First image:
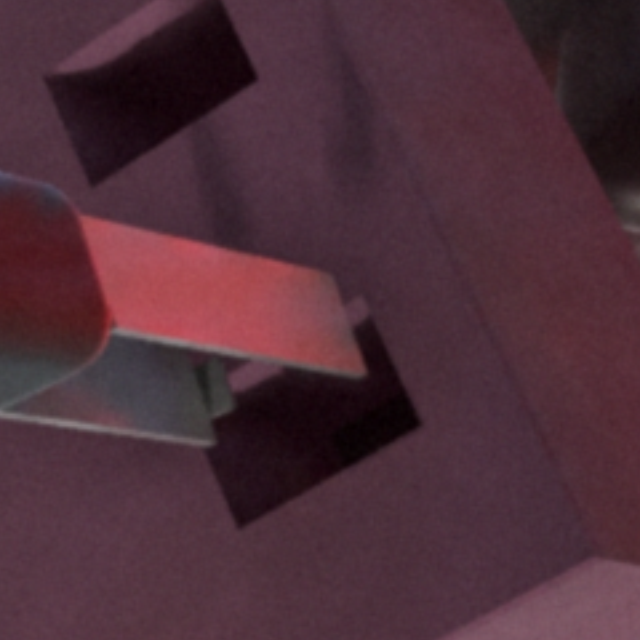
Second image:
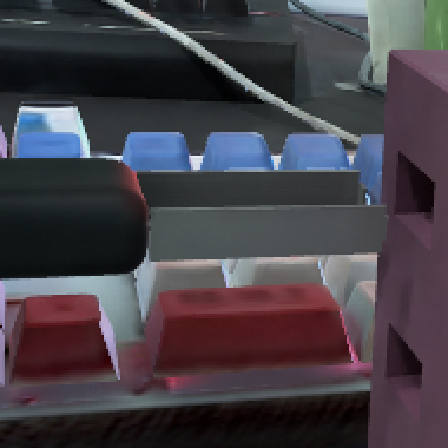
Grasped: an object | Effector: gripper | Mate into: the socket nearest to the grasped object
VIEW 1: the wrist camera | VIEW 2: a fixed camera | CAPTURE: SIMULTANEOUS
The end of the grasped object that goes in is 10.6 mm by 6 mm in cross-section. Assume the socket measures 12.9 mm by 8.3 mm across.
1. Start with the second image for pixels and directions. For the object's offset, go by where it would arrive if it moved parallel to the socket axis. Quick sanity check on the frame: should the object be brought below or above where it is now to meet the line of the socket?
Above
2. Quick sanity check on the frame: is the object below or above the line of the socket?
Below
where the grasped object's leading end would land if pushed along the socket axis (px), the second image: (408, 209)
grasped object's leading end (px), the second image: (373, 210)
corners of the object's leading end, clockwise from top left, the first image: (179, 348), (335, 274), (372, 375), (212, 446)
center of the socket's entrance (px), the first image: (299, 413)
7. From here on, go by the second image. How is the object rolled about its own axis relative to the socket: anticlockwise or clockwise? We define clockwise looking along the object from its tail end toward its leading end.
clockwise
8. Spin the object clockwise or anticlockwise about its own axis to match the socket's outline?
anticlockwise
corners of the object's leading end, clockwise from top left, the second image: (363, 169), (390, 206), (384, 253), (358, 214)
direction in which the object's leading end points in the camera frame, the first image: [0.63, 0.20, 0.75]
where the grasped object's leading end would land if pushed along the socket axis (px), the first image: (311, 370)
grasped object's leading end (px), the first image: (273, 361)
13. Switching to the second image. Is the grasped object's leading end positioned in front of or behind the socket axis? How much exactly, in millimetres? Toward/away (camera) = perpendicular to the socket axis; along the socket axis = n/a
2 mm behind
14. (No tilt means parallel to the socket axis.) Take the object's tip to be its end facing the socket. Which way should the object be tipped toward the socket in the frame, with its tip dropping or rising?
rising
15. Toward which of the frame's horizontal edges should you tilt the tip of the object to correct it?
Toward the top edge
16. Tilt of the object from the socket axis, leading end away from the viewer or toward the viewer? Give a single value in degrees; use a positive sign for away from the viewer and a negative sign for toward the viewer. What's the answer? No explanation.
+1
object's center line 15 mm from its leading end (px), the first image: (134, 335)
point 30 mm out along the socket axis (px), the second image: (152, 210)
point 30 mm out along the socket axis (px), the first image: (6, 348)
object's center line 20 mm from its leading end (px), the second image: (203, 213)
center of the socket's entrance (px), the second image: (413, 199)
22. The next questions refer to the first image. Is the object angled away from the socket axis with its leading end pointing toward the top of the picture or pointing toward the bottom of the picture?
up
